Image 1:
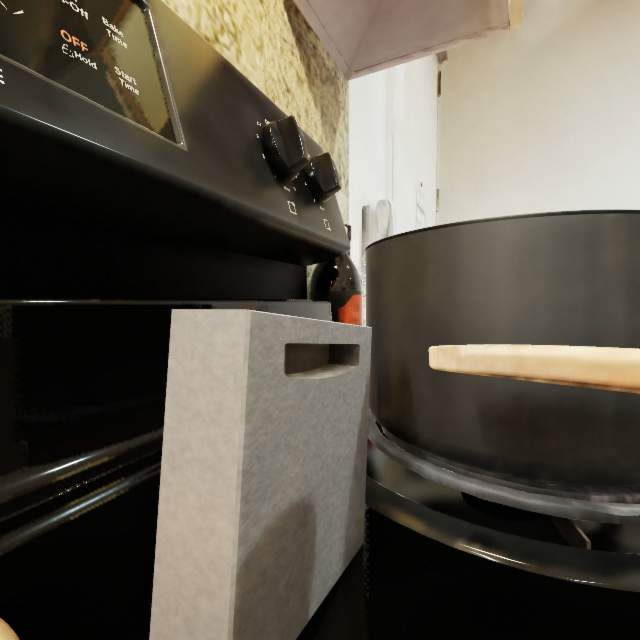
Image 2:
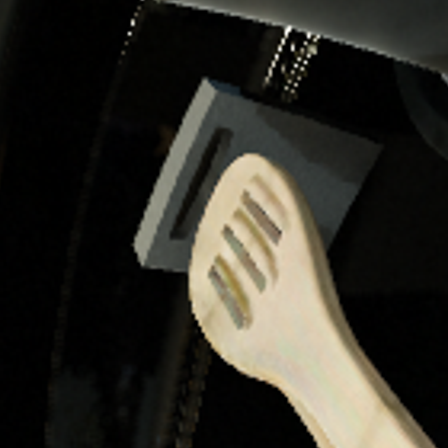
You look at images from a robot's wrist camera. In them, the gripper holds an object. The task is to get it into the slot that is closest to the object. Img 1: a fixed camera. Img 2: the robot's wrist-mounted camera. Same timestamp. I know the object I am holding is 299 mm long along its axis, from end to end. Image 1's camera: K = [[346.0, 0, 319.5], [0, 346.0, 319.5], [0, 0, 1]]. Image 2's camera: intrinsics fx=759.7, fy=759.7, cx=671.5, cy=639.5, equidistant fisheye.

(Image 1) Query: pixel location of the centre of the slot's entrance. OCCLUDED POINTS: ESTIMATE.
[329, 360]
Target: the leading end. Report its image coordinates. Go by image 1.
[430, 356]
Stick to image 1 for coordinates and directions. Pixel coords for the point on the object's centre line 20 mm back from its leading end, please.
[522, 361]
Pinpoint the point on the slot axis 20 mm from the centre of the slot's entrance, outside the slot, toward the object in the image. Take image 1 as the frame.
[399, 366]
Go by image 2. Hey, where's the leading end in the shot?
[214, 204]
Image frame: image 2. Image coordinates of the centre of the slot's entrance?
[201, 185]
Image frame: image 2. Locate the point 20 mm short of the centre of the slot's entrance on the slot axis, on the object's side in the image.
[214, 203]
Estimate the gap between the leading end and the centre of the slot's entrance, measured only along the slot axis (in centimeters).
2.8 cm
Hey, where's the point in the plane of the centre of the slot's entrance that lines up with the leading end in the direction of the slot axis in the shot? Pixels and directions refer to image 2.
[197, 178]
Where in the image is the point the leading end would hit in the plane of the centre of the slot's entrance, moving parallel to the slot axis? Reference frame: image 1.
[332, 350]
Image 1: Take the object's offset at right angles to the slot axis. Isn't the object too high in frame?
Yes
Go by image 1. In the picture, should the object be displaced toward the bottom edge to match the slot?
Yes
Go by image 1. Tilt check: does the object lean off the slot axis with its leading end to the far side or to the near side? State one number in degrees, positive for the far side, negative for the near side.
0.2
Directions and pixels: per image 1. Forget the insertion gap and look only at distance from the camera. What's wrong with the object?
Too far from the camera.
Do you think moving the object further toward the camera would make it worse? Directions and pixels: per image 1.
No
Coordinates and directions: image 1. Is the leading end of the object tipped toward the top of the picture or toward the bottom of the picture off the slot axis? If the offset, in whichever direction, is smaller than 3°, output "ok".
ok
